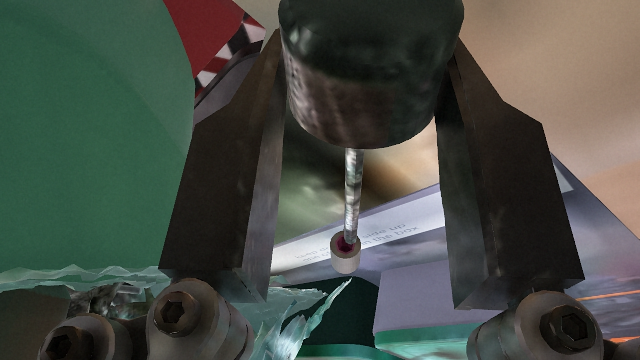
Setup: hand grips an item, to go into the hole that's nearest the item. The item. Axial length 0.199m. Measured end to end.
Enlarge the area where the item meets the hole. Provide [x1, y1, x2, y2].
[290, 180, 390, 280]
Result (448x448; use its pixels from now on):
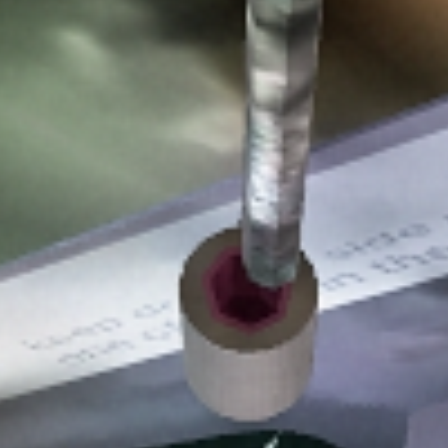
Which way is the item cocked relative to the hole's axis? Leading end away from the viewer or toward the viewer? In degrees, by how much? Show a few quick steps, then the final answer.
If it were straight, the item would be seen about 25° from end-on
It's seen about 26° from end-on
Its rear end leans 26 - 25 = 1° away from the viewer, so its leading end points toward the viewer
Answer: 1° toward
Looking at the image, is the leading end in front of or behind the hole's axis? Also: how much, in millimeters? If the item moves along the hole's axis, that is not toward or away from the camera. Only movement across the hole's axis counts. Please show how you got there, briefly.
Leading end at [270, 262], hole at [248, 287]
Gap along the axis ≈ 11.0 mm
Pushed straight in, it lands at [269, 303]
Its miss has a component of 14.6 px toward the viewer
Scale that way ≈ 7.85 px/mm
Offset = 14.6 / 7.85 = 1.9 mm
Answer: 1.9 mm in front
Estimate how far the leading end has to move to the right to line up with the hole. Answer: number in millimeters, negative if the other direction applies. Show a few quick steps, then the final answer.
Leading end at [270, 262], hole at [248, 287]
Gap along the axis ≈ 11.0 mm
Pushed straight in, it lands at [269, 303]
Its miss has a component of 21.7 px to the right
Scale that way ≈ 8.51 px/mm
Offset = 21.7 / 8.51 = 2.5 mm
Answer: -2.5
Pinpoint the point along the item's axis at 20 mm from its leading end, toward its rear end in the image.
[275, 177]
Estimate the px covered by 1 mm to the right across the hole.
8.5
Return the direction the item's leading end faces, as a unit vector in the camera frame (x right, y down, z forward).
[0.04, 0.56, 0.83]
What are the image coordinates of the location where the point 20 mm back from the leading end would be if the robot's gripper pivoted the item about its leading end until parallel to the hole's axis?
[273, 179]
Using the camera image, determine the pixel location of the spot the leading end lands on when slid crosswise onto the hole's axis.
[248, 247]
